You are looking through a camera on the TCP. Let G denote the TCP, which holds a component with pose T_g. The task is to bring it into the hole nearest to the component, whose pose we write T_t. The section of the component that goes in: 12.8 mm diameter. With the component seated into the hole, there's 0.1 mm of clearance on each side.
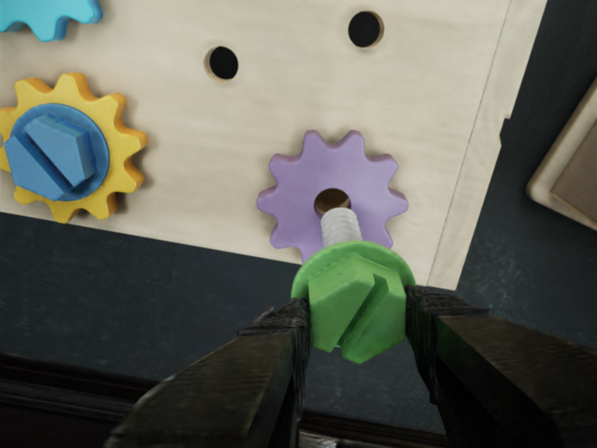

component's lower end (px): (340, 219)
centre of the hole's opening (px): (332, 206)
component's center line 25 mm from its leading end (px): (347, 255)
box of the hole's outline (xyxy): [313, 188, 350, 223]
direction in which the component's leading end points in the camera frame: [-0.02, -0.45, 0.89]
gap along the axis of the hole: 4.1 mm
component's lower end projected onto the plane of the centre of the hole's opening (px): (339, 215)
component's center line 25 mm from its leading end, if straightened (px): (344, 247)
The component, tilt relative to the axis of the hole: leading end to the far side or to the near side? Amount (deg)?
near side, 7°
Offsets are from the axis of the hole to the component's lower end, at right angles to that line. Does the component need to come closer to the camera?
Yes.
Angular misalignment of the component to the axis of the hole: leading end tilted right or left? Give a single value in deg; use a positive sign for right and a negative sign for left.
-1
